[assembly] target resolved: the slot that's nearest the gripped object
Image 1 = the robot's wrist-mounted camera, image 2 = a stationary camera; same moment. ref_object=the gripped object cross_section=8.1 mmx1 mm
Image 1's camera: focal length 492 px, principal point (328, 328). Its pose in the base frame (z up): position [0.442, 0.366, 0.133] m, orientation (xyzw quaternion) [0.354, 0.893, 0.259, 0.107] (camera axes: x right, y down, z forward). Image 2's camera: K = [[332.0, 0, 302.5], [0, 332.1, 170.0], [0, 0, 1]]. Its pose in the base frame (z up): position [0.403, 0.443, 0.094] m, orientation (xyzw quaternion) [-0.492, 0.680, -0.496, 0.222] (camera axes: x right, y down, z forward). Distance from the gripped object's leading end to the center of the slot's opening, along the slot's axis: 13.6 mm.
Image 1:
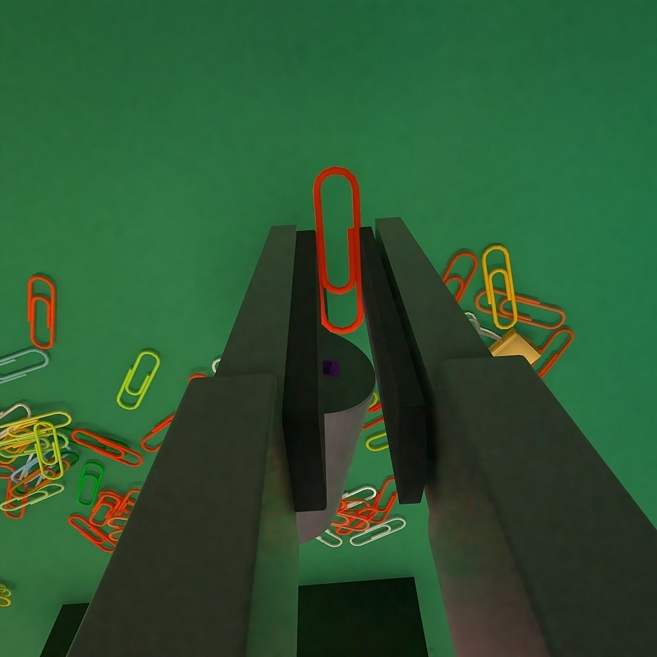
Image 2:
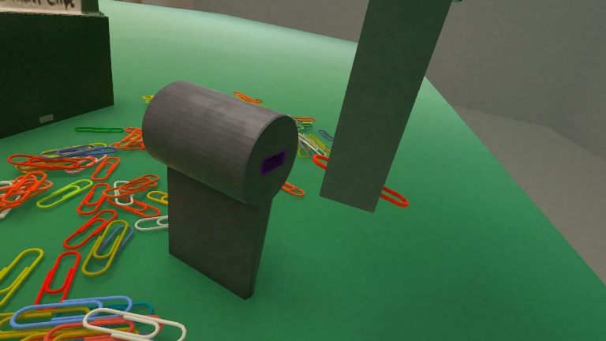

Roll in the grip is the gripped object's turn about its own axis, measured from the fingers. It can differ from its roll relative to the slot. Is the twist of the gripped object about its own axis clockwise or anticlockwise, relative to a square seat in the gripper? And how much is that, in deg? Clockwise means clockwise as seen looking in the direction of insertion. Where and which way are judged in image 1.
clockwise, 7°
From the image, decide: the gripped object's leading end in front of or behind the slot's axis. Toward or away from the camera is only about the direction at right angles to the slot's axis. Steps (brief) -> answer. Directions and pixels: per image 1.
Image 1: leading end at (342, 334), slot at (306, 364)
Image 2: leading end at (312, 156), slot at (273, 162)
Let g be the gap along the axis, d the offset away from image 1's camera, and s the offset to the right in image 1
s ≈ 5.4 mm
In image 1 it looks 6.3 mm out along the axis: 0.8 g + 0.6 d - 0.02 s = 6.3
In image 2 it looks -5.2 mm across the axis (down is positive): 0.94 d + 0.35 s = -5.2
Solving: g = 13.7 mm, d = -7.5 mm
Answer: in front
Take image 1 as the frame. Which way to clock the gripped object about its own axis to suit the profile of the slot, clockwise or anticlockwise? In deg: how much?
anticlockwise, 6°
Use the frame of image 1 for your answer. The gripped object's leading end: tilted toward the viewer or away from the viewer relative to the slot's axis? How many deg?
toward, 11°
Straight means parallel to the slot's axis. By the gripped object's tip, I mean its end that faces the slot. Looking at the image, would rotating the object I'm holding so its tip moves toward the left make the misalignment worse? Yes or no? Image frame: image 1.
No
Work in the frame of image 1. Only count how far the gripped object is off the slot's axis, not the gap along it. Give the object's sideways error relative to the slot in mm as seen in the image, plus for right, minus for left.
+5.4 mm
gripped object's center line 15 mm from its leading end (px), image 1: (336, 248)
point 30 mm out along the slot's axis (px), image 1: (334, 223)
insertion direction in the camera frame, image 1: [-0.18, 0.83, 0.53]
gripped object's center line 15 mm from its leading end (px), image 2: (364, 182)
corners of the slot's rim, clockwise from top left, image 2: (263, 160), (284, 151), (282, 163), (261, 174)
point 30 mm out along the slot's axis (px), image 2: (367, 200)
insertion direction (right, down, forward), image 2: [-0.86, -0.35, 0.37]
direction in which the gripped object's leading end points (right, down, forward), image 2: [-0.89, -0.44, 0.06]
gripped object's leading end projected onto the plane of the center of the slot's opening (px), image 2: (269, 139)
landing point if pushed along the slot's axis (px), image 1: (328, 394)
